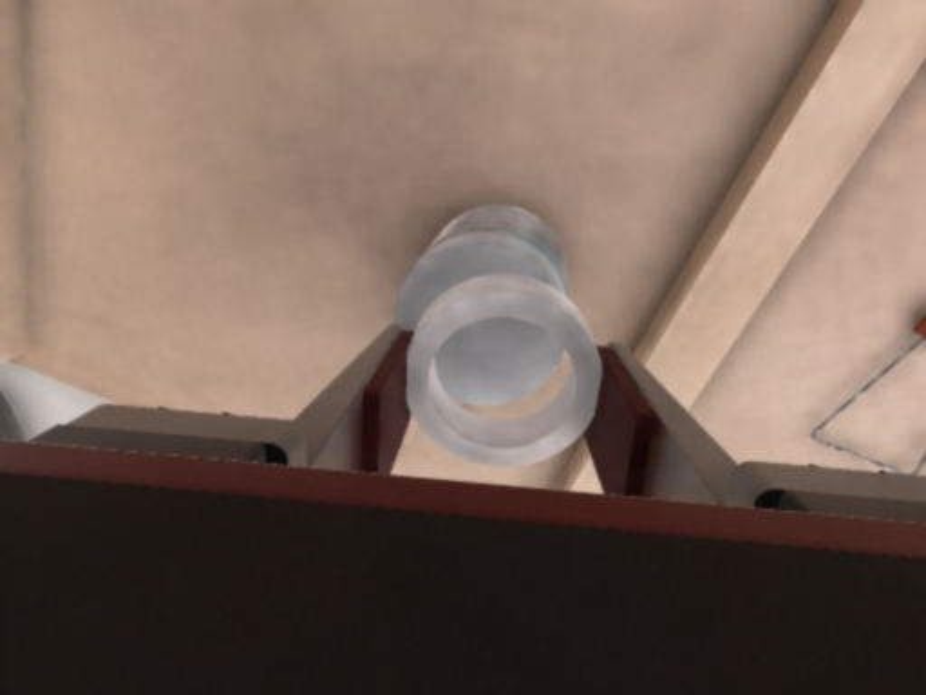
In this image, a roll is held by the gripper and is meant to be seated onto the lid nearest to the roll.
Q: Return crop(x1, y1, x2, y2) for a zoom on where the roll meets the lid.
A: crop(320, 120, 710, 510)
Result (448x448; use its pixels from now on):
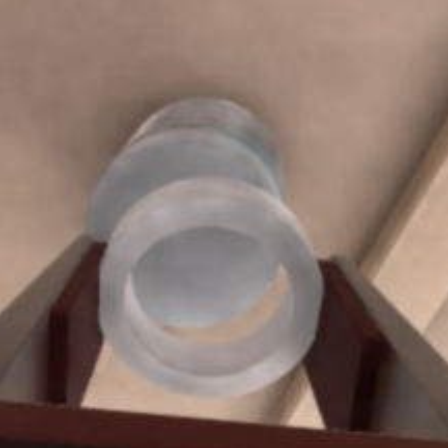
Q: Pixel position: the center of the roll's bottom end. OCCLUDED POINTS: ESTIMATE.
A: (208, 276)
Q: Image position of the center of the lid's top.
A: (181, 241)
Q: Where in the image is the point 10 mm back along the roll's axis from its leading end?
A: (208, 298)
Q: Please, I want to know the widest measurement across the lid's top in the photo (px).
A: 203 px
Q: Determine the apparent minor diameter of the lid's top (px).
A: 182 px
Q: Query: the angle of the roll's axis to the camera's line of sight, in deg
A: 27 deg
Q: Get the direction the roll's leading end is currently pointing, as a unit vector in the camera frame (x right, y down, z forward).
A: [0.07, -0.43, 0.90]
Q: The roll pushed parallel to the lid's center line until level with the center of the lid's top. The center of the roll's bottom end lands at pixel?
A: (215, 244)
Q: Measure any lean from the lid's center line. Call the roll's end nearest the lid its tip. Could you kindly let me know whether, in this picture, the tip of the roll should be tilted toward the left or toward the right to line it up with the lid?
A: The tip should be tilted toward the right.
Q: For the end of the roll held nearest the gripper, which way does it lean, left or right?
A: right
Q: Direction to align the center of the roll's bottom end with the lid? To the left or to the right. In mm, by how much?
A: left, 8 mm
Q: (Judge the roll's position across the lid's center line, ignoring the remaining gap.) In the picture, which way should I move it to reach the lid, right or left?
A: left
